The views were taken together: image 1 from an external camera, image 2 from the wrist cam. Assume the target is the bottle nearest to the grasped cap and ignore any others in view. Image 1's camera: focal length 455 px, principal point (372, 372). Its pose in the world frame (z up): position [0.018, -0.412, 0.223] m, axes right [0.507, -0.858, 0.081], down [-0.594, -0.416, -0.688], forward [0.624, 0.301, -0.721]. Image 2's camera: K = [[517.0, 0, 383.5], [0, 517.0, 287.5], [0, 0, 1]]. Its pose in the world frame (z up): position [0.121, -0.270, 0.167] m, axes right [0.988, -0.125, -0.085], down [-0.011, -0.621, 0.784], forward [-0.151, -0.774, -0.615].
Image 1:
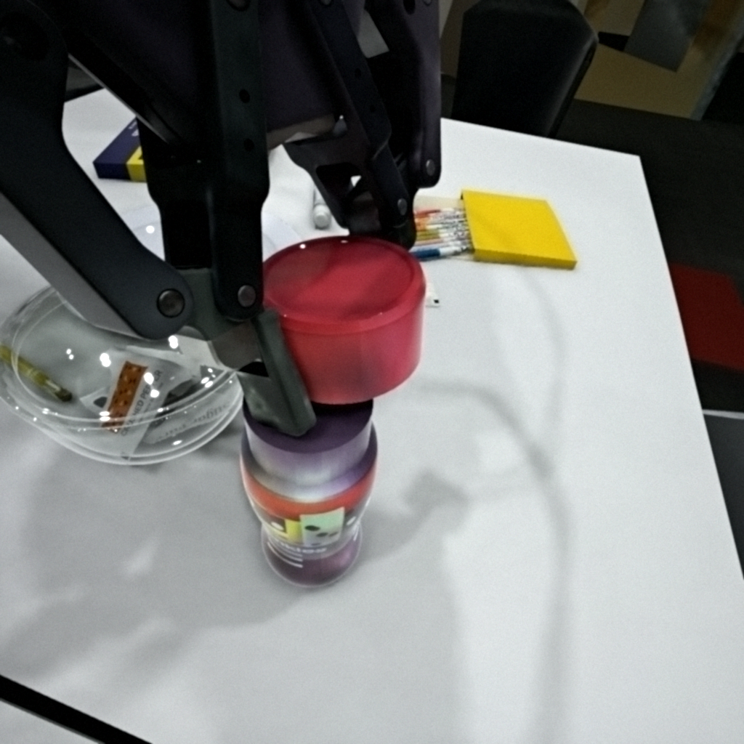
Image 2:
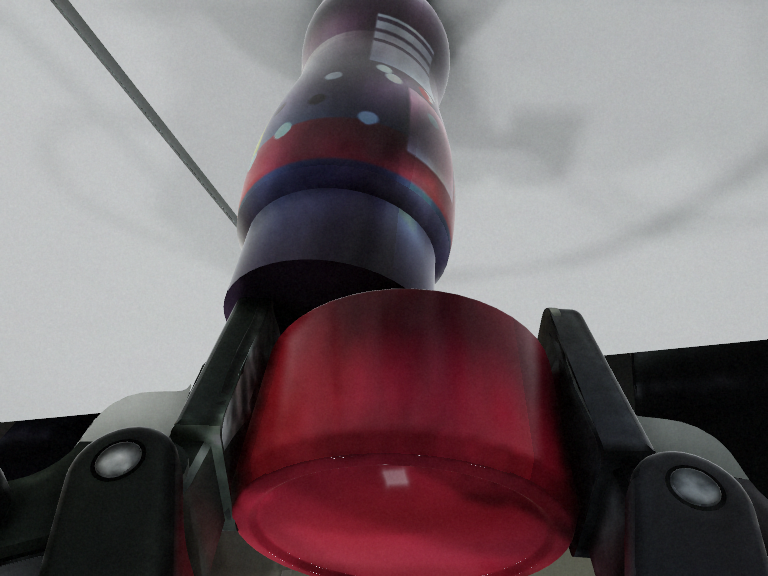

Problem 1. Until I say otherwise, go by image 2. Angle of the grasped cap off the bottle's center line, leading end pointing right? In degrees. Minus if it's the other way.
0
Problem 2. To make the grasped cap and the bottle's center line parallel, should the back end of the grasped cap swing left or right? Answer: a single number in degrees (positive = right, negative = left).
0
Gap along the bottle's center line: 11.3 mm
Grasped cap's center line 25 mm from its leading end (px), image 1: (337, 278)
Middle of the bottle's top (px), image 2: (328, 328)
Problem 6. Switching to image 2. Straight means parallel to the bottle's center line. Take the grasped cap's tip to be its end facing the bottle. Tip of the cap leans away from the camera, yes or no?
Yes
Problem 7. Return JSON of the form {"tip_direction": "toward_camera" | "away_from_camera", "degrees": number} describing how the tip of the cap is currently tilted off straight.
{"tip_direction": "away_from_camera", "degrees": 8}
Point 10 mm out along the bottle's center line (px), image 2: (320, 372)
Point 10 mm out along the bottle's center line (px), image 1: (308, 376)
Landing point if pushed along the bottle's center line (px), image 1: (342, 371)
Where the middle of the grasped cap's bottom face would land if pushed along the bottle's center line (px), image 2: (409, 335)
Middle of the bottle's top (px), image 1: (308, 398)
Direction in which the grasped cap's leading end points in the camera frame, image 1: [0.03, 0.76, 0.65]
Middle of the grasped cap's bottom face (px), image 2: (406, 386)
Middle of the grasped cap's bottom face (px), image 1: (343, 347)
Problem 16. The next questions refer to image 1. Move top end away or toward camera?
toward
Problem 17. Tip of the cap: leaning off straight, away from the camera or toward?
Toward
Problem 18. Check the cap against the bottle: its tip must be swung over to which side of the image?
Left
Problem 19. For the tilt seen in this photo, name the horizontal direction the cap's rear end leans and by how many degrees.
Left, 6°
